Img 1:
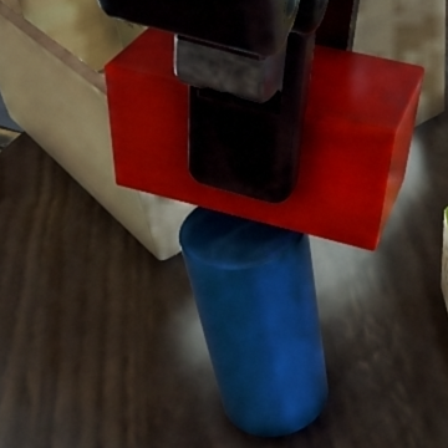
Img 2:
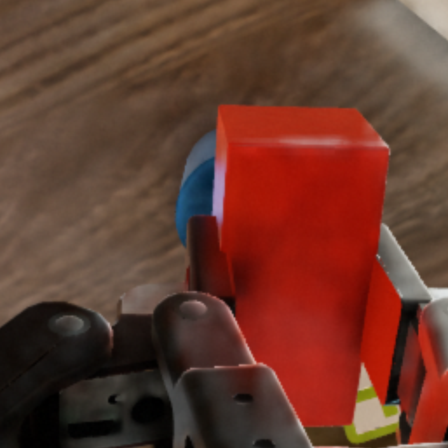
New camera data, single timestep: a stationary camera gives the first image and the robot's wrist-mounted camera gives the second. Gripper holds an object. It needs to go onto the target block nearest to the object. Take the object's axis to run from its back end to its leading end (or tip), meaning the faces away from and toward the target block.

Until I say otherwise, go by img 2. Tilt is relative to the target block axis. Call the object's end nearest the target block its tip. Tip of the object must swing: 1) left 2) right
2
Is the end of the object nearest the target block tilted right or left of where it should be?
left
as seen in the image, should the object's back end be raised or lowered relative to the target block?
it should be raised.
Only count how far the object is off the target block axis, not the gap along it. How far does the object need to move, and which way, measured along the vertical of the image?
3.5 mm toward the top
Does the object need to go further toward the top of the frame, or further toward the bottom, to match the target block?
Further toward the top
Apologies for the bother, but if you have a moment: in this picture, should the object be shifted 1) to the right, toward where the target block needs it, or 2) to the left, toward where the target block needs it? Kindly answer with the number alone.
2
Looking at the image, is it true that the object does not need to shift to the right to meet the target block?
Yes
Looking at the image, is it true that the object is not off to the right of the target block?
No
